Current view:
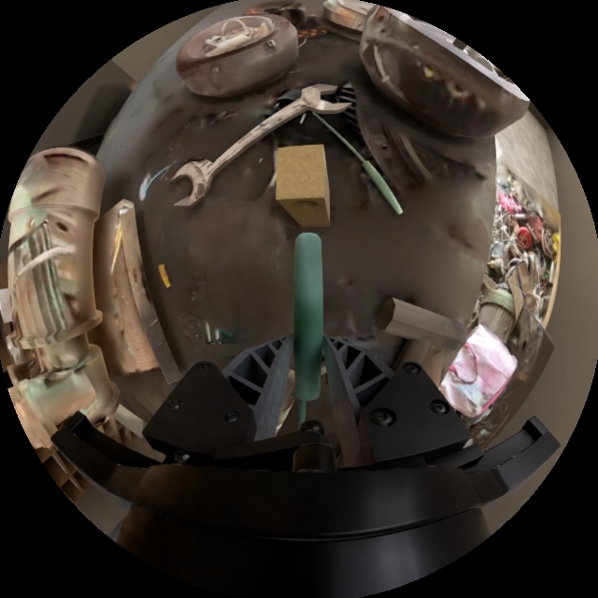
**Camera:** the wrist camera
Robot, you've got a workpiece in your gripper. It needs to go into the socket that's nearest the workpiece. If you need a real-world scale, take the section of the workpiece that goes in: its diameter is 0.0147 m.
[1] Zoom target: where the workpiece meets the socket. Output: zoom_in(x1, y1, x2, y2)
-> zoom_in(240, 150, 430, 340)
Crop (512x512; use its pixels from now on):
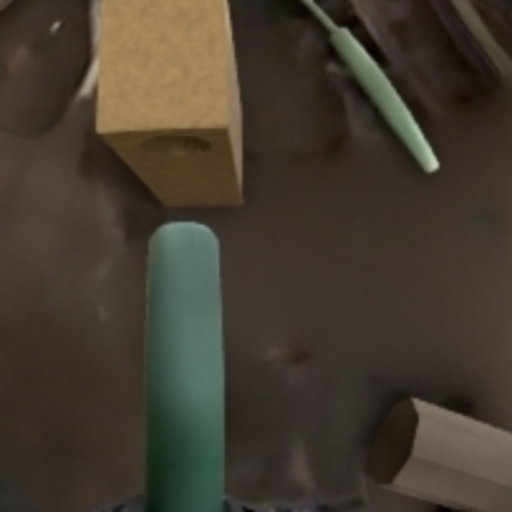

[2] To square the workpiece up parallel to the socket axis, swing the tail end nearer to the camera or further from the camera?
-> Further

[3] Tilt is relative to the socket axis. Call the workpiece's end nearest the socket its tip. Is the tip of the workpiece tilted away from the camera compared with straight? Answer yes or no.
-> yes

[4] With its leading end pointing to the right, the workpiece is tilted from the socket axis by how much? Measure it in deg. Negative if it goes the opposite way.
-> 0

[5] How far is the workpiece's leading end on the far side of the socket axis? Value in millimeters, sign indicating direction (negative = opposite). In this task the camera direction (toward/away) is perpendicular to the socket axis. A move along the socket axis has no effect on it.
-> -16.0

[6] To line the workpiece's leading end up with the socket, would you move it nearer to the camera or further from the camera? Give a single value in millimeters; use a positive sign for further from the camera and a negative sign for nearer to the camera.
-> 16.0

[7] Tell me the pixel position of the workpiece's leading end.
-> [183, 225]

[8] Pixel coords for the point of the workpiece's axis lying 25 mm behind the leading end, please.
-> [183, 346]

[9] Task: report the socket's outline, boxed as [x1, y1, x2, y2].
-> [139, 135, 211, 155]

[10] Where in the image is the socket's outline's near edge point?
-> [175, 135]

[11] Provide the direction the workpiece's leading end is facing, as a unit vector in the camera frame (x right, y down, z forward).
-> [0.01, -1.00, -0.02]

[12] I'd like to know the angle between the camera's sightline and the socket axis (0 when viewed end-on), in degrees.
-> 73

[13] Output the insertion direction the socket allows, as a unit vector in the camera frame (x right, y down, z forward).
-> [0.01, -0.99, -0.15]

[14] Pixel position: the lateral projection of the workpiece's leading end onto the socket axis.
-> [175, 235]
